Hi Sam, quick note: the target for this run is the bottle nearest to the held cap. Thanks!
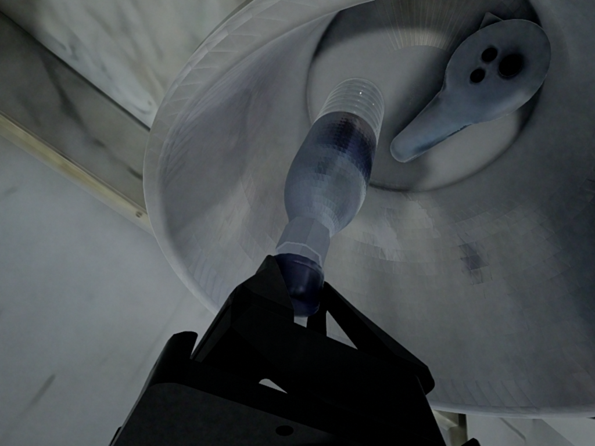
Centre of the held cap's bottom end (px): [296, 267]
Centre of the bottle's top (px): [298, 258]
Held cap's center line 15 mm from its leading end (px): [290, 290]
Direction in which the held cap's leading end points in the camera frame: [0.22, -0.75, 0.62]
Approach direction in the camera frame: [0.29, -0.68, 0.67]
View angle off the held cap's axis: 60 degrees
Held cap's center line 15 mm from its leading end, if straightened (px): [288, 289]
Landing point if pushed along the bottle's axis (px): [297, 264]

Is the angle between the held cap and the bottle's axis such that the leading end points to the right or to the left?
Left

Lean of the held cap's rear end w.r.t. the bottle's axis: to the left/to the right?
Right

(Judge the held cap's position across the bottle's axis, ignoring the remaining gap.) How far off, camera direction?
5 mm too far from the camera.

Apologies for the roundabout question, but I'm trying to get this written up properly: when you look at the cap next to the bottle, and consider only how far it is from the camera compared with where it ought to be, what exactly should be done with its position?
Move it closer to the camera

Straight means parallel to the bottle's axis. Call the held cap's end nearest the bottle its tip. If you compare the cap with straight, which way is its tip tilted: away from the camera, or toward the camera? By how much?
Toward the camera, 4 degrees

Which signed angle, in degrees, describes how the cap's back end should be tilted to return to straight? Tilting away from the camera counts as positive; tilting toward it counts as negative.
-4°
